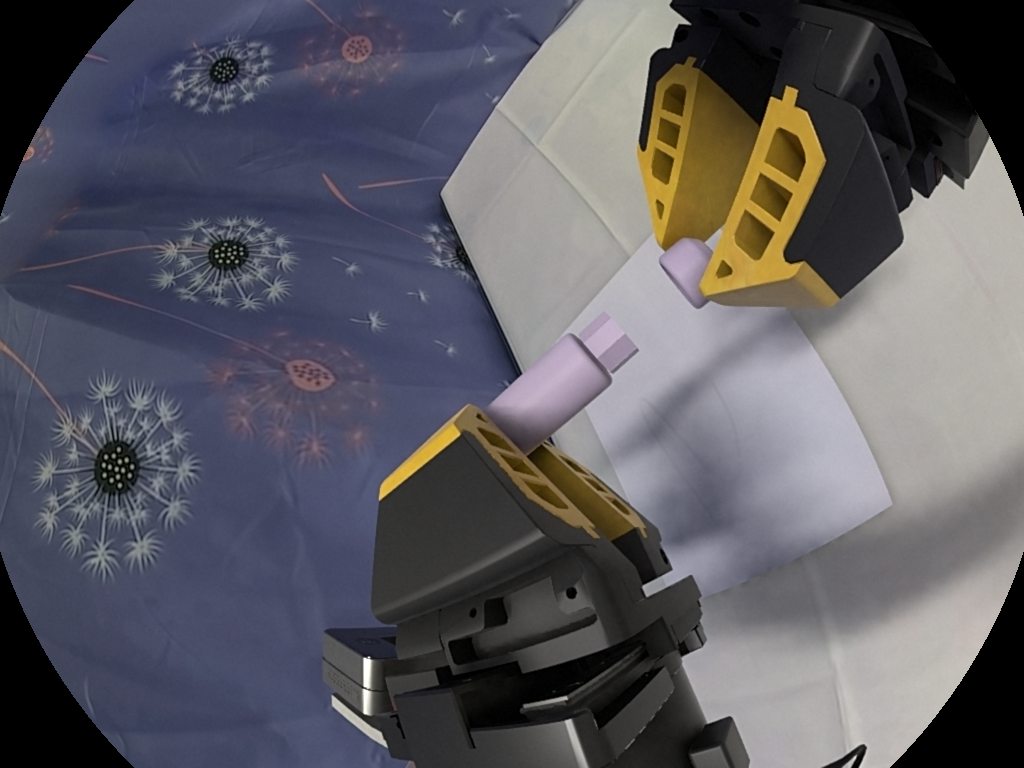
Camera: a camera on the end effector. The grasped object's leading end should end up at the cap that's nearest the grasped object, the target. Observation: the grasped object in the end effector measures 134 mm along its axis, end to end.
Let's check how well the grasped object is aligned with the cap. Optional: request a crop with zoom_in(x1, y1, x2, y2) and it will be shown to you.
zoom_in(480, 210, 740, 470)
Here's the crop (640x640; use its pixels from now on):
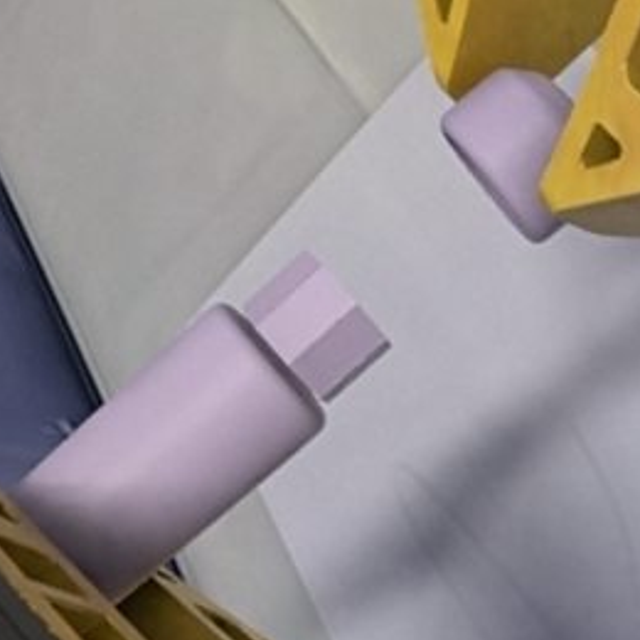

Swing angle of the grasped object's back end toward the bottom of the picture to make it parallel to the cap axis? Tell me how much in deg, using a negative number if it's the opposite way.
-4

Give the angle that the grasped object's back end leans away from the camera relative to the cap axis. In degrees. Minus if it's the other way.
-9

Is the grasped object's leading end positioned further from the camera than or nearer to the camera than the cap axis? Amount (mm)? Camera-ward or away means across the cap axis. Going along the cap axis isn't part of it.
Can't tell exactly from this view: somewhere between 26 mm nearer and 4 mm nearer. I'd look again from closer, or from another side.
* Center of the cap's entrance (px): (486, 184)
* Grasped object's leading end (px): (349, 296)
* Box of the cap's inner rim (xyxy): [442, 130, 528, 239]
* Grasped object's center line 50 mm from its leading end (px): (73, 541)
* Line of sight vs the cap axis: 86°

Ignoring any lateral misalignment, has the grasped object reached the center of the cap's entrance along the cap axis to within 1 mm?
No
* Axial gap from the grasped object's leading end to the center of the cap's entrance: 23 mm
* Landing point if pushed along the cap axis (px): (490, 183)
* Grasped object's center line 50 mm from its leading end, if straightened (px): (76, 510)
